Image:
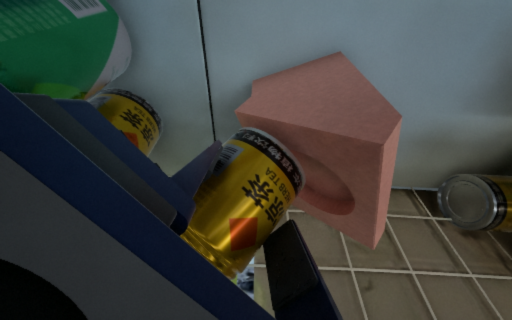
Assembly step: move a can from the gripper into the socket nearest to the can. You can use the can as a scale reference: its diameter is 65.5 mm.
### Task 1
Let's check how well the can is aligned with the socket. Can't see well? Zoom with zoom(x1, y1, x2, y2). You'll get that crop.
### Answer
zoom(160, 10, 440, 290)
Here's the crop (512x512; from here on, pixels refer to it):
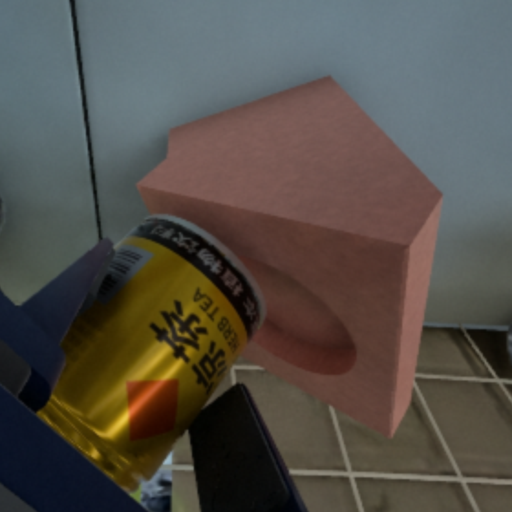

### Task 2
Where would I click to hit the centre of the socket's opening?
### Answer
(272, 317)

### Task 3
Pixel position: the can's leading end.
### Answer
(198, 275)

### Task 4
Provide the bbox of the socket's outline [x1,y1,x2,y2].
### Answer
[206, 255, 356, 375]

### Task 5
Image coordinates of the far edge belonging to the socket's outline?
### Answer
(247, 336)

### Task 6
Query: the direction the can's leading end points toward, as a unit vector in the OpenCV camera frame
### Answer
[0.62, -0.68, 0.39]

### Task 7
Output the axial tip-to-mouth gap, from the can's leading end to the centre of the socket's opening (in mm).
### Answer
6 mm

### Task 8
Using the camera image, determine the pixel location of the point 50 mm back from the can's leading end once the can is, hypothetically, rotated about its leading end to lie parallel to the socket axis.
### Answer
(114, 366)

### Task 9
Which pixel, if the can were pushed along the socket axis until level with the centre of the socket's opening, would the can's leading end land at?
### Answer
(207, 265)

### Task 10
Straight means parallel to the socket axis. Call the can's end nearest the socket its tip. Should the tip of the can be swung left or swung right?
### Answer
It should be swung right.

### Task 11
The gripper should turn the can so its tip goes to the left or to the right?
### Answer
So the tip goes to the right.

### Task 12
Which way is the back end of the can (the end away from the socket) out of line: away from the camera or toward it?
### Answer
Toward it

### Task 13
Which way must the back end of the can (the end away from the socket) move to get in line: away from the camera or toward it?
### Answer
Away from the camera

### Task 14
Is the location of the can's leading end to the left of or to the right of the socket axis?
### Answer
left

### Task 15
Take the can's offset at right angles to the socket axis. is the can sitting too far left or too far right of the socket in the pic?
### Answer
too far left
